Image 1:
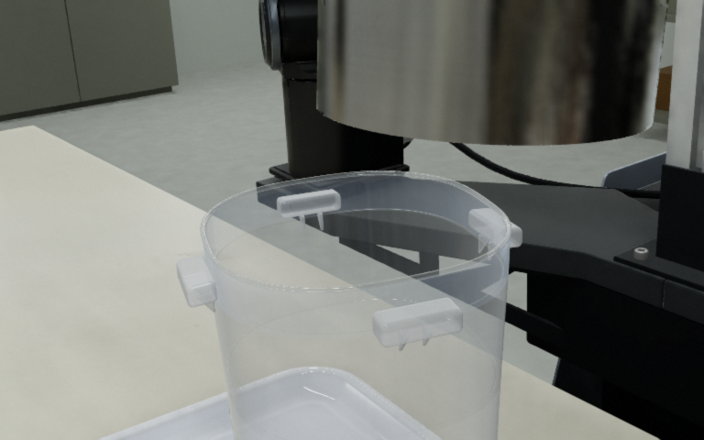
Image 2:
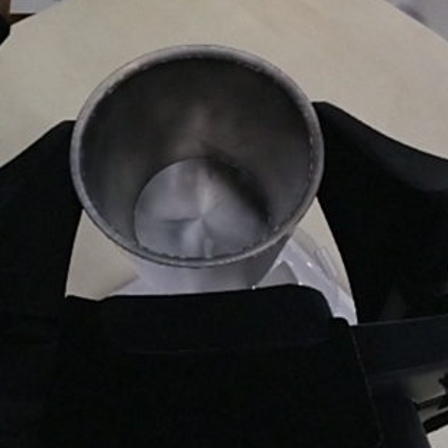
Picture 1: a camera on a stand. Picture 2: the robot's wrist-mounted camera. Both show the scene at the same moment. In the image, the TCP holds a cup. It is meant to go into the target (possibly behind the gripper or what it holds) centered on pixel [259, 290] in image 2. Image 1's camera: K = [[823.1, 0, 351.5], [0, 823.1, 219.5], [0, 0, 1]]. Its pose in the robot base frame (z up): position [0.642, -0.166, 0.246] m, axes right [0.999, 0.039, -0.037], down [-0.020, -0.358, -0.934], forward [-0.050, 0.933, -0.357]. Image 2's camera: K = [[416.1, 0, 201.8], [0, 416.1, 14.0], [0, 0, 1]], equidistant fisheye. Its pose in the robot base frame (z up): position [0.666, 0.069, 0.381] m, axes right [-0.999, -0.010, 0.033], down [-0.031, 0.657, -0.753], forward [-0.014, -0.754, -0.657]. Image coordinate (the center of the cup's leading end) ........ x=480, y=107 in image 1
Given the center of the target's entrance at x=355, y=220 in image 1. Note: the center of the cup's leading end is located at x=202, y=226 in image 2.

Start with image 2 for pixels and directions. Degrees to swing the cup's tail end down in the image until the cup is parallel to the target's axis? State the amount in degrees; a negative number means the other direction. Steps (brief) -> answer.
Lower end at x=202, y=226
50 mm back along its center line: x=199, y=182
If it were straight, that would be at x=207, y=176
The difference has a component of 6.2 px down in the image
At about 2.67 px/mm, that's 6.2 / 2.67 = 2.3 mm
Its tail end leans asin(2.3 / 50) = 3° that way, so its lower end points up in the image
Answer: -3
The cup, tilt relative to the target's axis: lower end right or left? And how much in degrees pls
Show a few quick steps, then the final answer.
Lower end at x=202, y=226
50 mm back along its center line: x=199, y=182
If it were straight, that would be at x=207, y=176
The difference has a component of 8.4 px left
At about 3.06 px/mm, that's 8.4 / 3.06 = 2.7 mm
Its tail end leans asin(2.7 / 50) = 3° that way, so its lower end points right
Answer: 3° right
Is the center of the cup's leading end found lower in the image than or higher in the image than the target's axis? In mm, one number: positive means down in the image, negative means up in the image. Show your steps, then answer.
Lower end at x=202, y=226, target at x=259, y=290
Gap along the axis ≈ 33.7 mm
Pushed straight in, it lands at x=200, y=248
Its miss has a component of 43.2 px up in the image
Scale that way ≈ 1.87 px/mm
Offset = 43.2 / 1.87 = 23.1 mm
Answer: -23.1
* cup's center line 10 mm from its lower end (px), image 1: x=483, y=60
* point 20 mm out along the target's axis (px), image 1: x=352, y=144
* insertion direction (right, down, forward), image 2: [-0.03, 0.75, 0.66]
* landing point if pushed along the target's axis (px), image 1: x=477, y=253
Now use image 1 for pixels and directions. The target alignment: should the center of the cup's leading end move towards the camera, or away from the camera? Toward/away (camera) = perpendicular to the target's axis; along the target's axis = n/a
away
